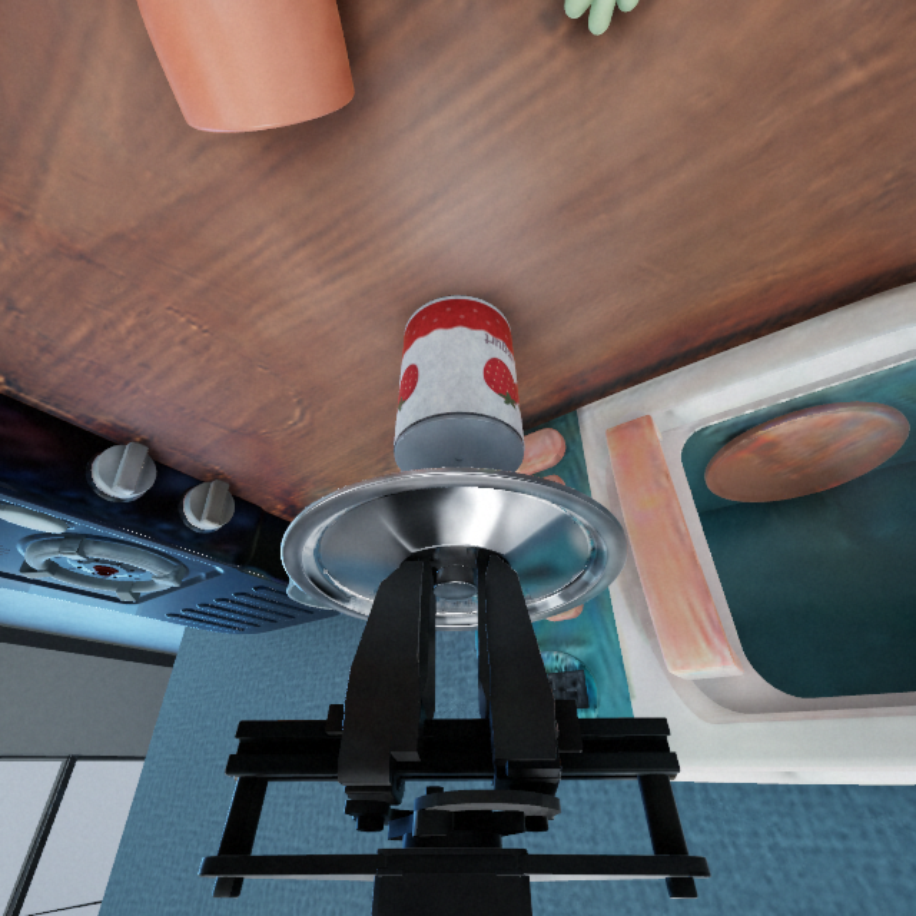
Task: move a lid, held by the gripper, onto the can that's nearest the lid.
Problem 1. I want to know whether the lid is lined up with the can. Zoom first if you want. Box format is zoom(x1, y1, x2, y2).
zoom(180, 280, 670, 770)
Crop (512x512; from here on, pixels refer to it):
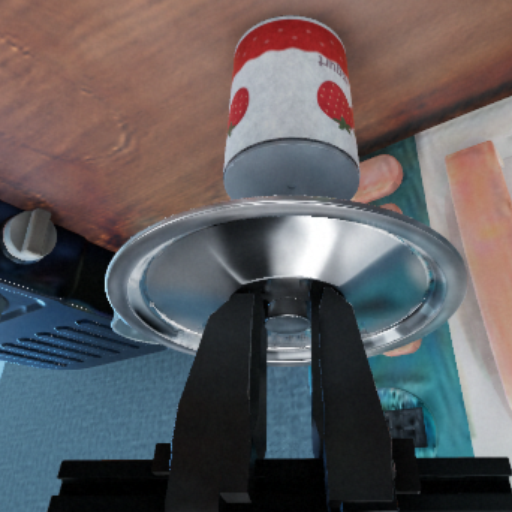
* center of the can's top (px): [291, 186]
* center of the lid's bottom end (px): [287, 293]
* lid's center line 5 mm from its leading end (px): [287, 310]
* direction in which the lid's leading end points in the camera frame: [-0.01, -0.77, 0.63]
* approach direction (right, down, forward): [-0.01, -0.83, 0.55]

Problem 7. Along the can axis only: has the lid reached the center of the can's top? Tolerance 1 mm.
no
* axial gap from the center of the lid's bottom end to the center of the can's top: 36.4 mm
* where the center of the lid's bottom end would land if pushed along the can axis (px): [287, 188]
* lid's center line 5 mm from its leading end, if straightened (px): [287, 310]

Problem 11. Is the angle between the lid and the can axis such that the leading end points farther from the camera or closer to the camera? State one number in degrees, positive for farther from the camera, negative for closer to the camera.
+5.8

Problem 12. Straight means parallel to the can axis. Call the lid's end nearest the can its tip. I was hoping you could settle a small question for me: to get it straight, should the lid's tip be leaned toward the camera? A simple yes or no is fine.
Yes

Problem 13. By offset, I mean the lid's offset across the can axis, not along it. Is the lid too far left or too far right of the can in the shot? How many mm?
Left, 1.6 mm

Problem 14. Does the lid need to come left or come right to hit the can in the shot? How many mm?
Right, 1.6 mm

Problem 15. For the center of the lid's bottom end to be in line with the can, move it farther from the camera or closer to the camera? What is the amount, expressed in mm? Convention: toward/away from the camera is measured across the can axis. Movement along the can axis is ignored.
0.8 mm closer
